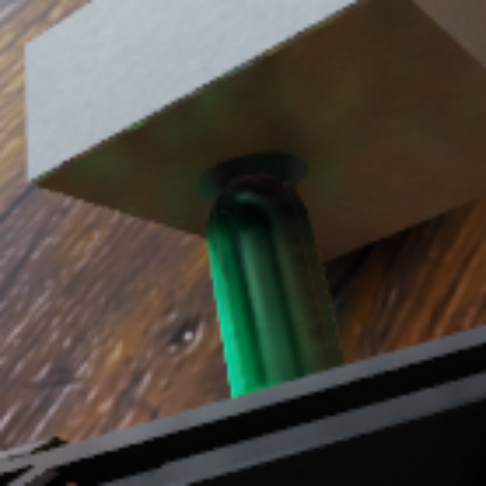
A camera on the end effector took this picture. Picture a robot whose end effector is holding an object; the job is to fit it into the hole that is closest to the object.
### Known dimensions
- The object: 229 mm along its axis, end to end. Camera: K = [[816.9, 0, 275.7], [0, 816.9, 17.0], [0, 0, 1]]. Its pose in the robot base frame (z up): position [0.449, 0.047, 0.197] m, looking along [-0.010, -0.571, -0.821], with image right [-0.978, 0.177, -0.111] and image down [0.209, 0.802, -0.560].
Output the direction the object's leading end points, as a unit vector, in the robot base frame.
[0.03, -1.00, -0.01]

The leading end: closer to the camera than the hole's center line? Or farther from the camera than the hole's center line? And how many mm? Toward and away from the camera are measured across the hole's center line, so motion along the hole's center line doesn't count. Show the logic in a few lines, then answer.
Leading end at x=249, y=184, hole at x=251, y=179
Gap along the axis ≈ 0.6 mm
Pushed straight in, it lands at x=248, y=181
Its miss has a component of 0.9 px farther from the camera
Scale that way ≈ 2.28 px/mm
Offset = 0.9 / 2.28 = 0.4 mm
Answer: Farther, 0.4 mm

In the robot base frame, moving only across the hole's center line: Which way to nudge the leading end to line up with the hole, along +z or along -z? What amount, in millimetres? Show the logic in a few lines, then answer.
Move right ≈ 0.6 mm, along [-1.00, -0.01, -0.06]
Move farther from the camera ≈ -0.4 mm, along [0.06, 0.00, -1.00]
z: 0.6 × -0.06 + -0.4 × -1.0 = 0.4 mm
Answer: +z, 0.4 mm

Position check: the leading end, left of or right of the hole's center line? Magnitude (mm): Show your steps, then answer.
Leading end at x=249, y=184, hole at x=251, y=179
Gap along the axis ≈ 0.6 mm
Pushed straight in, it lands at x=248, y=181
Its miss has a component of 3.2 px left
Scale that way ≈ 5.49 px/mm
Offset = 3.2 / 5.49 = 0.6 mm
Answer: Left, 0.6 mm

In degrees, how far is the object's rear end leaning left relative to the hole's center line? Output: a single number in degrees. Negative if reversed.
-1

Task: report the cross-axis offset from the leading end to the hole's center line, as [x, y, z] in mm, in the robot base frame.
[-0.6, 0.0, 0.3]

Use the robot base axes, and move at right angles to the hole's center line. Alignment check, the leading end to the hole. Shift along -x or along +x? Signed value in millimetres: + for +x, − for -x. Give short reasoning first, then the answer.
Move right ≈ 0.6 mm, along [-1.00, -0.01, -0.06]
Move farther from the camera ≈ -0.4 mm, along [0.06, 0.00, -1.00]
x: 0.6 × -1.0 + -0.4 × 0.06 = -0.6 mm
Answer: -0.6

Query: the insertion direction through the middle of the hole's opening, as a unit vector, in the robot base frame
[0.01, -1.00, 0.00]

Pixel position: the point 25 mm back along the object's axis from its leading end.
x=277, y=322

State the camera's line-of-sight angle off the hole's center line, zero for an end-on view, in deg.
66 deg

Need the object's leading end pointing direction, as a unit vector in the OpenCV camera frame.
[-0.21, -0.79, 0.58]

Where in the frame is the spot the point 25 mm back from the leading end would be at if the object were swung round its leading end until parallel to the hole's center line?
x=274, y=323

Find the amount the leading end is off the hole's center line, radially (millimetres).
0.7 mm
